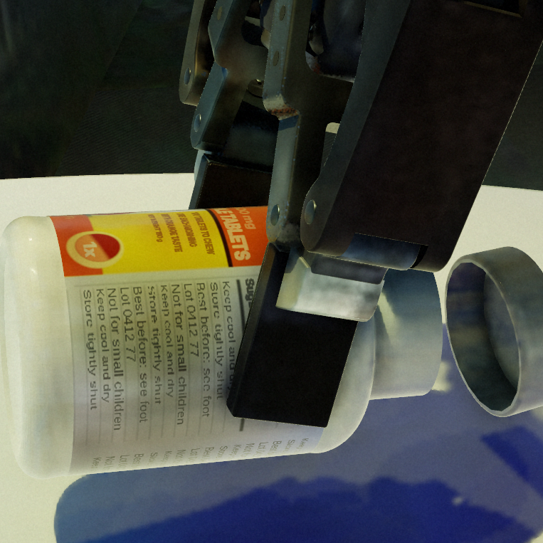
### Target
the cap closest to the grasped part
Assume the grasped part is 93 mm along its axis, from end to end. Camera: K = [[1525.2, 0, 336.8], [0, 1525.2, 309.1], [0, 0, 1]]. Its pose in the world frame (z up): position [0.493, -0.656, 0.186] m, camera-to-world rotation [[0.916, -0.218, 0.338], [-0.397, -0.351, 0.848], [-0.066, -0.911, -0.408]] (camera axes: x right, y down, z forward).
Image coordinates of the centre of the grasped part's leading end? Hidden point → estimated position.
[415, 320]
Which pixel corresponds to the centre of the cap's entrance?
[481, 336]
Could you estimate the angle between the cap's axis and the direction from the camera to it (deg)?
65
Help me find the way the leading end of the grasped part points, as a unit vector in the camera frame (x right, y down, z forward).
[0.95, -0.06, 0.29]
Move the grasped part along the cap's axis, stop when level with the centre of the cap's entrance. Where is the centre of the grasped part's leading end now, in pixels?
[484, 303]
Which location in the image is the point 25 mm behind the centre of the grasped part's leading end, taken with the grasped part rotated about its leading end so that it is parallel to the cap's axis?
[316, 345]
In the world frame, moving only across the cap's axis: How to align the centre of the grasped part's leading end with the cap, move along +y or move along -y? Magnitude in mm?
2.0 mm +y
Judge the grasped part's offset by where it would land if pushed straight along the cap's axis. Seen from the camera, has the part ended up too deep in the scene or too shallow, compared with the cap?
Too shallow
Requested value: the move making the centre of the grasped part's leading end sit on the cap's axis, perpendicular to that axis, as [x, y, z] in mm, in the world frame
[0.0, 2.0, -9.5]
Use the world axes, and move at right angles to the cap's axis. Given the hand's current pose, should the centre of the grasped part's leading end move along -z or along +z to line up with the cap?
-z
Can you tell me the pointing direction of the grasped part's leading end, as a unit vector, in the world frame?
[0.99, -0.11, -0.12]
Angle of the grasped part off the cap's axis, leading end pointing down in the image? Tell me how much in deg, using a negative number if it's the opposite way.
9
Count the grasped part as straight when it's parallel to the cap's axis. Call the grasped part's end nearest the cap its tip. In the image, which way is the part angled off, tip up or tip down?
Tip down
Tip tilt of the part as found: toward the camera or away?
As found, the tip is tilted 2° toward the camera.
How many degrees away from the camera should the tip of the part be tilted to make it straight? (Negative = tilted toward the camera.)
2°
